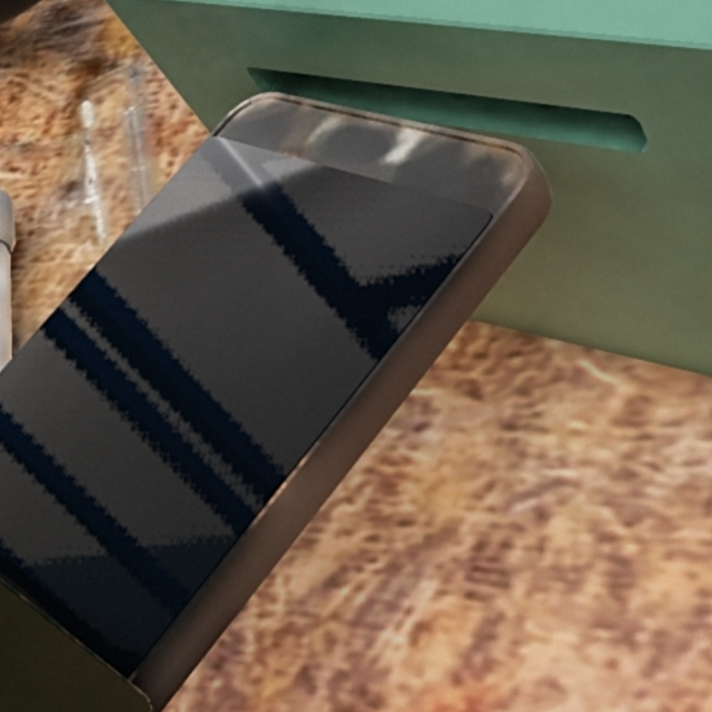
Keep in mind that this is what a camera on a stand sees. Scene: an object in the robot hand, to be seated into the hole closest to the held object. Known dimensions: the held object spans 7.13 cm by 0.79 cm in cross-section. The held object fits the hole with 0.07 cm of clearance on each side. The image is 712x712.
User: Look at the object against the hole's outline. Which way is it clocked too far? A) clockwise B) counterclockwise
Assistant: B
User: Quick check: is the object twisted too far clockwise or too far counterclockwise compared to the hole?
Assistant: counterclockwise
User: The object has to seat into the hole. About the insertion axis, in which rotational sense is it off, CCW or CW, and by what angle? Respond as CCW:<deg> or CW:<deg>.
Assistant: CCW:11
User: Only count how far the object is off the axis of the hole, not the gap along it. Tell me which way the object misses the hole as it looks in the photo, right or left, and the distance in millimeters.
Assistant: Left, 3.2 millimeters
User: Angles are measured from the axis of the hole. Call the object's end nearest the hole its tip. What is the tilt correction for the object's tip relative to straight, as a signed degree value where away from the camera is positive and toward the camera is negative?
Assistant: +4°
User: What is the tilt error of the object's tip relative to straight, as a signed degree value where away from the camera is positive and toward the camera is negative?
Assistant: -4°
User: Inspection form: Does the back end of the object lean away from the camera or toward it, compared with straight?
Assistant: The back end leans 4° away from the camera.
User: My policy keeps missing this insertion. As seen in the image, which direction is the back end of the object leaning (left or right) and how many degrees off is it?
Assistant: Left, 11 degrees
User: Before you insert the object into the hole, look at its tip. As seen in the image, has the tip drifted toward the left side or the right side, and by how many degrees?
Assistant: The right side, 11 degrees
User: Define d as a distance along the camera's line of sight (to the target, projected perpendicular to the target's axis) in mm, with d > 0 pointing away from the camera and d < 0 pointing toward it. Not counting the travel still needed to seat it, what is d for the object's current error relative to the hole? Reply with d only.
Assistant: -4.6
